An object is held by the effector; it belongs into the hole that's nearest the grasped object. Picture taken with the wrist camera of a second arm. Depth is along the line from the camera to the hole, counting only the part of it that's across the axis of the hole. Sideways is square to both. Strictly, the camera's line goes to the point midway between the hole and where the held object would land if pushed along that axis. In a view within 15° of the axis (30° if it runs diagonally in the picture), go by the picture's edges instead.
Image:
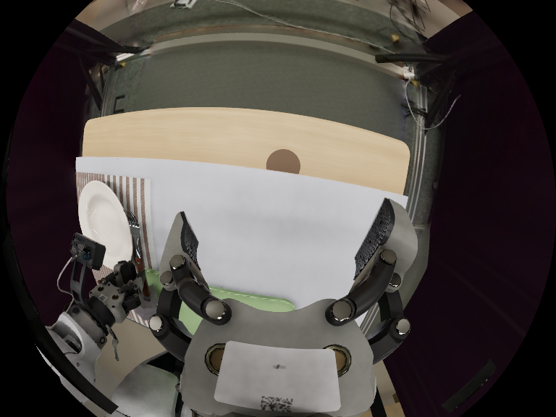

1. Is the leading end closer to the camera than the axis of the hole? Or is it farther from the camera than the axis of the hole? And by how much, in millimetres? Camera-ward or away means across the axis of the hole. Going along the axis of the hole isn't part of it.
Hard to tell from this view: probably between 2 mm closer and 11 mm farther. I'd look again from closer, or from another side.
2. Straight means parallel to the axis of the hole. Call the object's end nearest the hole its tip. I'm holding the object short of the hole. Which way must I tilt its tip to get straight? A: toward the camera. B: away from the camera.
B
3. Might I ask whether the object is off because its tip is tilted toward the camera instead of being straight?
Yes
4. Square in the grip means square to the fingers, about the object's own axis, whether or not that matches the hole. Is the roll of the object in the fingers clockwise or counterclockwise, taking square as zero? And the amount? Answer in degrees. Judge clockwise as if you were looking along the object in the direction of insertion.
Unclear from this view: somewhere between 18 degrees clockwise and 26 degrees counterclockwise. A closer look or another angle would help.
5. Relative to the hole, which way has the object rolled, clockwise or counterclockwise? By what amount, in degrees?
Can't tell exactly from this view: somewhere between 15 degrees clockwise and 28 degrees counterclockwise. A closer look or another angle would help.
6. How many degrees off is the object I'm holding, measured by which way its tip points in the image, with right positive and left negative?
11°
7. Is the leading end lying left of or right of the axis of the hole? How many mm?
Hard to tell from this view: somewhere between 1 mm left and 9 mm right. A closer look or another angle would help.
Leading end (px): [147, 295]
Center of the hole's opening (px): [146, 299]
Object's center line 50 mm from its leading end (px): [143, 277]
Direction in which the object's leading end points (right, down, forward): [-0.14, 0.96, 0.24]
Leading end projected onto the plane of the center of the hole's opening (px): [147, 296]
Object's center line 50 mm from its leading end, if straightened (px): [147, 279]
